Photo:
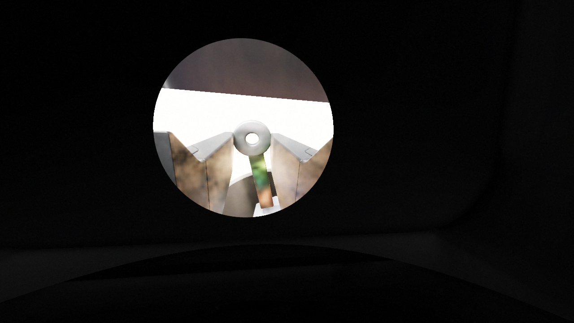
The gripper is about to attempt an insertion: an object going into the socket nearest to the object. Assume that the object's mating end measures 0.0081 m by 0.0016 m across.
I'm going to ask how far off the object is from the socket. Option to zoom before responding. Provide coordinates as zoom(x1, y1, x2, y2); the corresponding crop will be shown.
zoom(230, 150, 330, 250)
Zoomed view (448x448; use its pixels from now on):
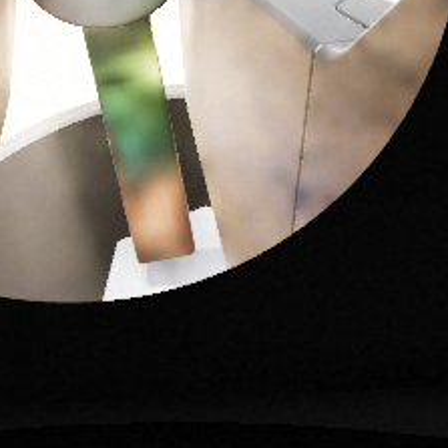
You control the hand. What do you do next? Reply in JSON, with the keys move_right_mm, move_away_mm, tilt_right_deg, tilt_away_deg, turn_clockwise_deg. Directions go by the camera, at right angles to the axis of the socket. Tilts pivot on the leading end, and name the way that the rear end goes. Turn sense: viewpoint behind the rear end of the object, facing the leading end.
{"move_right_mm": 3.7, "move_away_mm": -2.4, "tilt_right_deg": 1, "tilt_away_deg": 3, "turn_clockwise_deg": 10}
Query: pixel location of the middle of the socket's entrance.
x=197, y=266
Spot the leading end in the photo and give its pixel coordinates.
x=167, y=258
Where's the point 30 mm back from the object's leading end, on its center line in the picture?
x=125, y=69
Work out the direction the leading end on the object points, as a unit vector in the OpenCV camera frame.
[0.13, 0.86, 0.49]
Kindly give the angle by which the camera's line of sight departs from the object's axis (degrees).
50°
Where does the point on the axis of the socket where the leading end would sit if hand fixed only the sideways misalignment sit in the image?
x=196, y=263
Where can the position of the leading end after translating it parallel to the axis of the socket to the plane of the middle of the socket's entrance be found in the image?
x=167, y=261
